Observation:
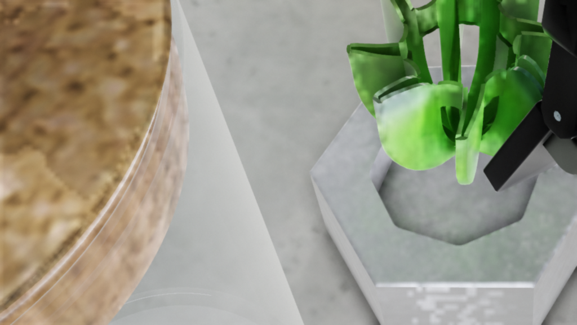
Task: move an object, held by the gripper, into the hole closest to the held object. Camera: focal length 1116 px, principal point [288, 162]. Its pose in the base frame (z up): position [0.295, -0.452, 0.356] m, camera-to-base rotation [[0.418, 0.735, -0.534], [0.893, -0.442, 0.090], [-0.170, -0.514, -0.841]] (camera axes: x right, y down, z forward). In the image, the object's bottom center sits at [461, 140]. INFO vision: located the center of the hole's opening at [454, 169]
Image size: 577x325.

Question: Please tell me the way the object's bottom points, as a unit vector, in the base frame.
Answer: [0.01, -0.04, -1.00]

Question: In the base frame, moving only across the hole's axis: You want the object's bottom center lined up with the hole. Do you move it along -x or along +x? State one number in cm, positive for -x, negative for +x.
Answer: +0.09

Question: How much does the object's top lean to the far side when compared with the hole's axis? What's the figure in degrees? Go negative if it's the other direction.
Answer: +2

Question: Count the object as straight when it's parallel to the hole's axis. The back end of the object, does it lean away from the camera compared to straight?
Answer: Yes

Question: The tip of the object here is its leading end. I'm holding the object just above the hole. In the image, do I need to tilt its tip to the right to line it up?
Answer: Yes

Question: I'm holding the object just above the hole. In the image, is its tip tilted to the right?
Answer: No

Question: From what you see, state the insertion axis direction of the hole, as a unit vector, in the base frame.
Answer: [0.00, 0.00, -1.00]
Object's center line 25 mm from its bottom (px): [460, 90]
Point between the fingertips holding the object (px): [448, 79]
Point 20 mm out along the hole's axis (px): [451, 134]
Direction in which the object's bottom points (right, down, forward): [0.14, 0.54, 0.83]
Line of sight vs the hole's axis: 31°
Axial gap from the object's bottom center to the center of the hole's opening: 1.58 cm
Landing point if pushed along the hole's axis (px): [463, 167]
